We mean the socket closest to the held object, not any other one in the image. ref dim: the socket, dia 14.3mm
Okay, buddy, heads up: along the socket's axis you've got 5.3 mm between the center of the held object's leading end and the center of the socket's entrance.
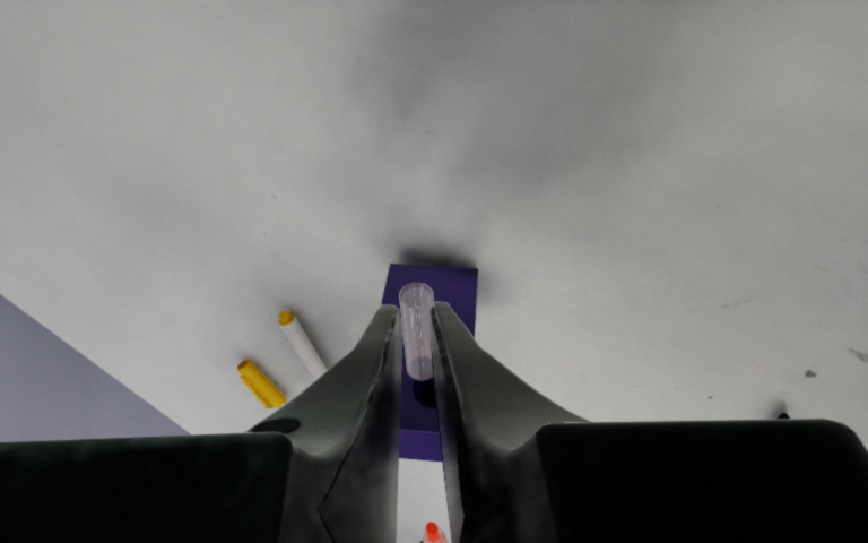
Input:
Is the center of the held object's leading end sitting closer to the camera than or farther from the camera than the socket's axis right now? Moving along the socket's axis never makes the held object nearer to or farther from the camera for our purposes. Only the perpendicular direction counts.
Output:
Farther
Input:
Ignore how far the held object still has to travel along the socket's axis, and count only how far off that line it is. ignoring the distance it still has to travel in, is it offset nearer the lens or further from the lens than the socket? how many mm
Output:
further from the lens, 4.3 mm
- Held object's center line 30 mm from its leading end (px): (417, 305)
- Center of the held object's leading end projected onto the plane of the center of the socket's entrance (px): (422, 376)
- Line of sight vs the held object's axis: 34°
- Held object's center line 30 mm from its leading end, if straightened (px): (418, 306)
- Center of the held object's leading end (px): (422, 367)
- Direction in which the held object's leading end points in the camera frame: [0.03, 0.70, 0.71]
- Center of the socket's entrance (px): (435, 387)
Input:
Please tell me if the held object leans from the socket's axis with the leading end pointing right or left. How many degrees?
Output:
Right, 1°
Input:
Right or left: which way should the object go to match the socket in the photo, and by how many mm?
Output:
Right, 3.9 mm
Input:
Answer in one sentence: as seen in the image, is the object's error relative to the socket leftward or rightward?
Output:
Its error is leftward.
